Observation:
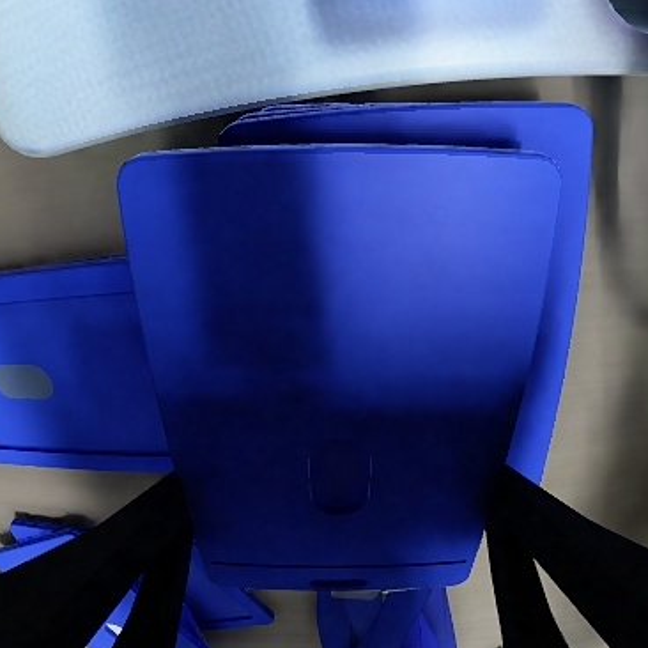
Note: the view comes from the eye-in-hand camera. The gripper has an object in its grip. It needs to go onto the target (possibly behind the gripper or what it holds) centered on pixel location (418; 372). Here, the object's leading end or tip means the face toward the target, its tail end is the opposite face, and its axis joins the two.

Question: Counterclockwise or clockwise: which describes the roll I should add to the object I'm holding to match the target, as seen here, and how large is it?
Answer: Counterclockwise, 5.0°.
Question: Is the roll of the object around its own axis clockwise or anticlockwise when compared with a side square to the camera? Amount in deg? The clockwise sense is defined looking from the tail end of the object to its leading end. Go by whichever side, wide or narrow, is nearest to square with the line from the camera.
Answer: 1.1° clockwise
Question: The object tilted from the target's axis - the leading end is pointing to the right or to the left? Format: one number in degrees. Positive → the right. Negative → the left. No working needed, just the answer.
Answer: -0.9
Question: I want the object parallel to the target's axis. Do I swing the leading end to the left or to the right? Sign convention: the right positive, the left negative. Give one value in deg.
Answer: 0.9
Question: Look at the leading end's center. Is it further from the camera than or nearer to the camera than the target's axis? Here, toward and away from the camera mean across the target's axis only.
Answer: Further
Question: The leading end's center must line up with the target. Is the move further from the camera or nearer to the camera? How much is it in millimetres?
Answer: 2 mm nearer
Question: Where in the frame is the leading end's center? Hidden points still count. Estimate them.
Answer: (339, 429)
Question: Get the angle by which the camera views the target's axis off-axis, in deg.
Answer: 37.0
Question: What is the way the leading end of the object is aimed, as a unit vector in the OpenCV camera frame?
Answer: [0.01, -0.47, 0.88]
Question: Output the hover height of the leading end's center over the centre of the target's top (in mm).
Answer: 13
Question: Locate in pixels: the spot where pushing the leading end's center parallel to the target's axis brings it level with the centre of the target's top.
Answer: (340, 390)
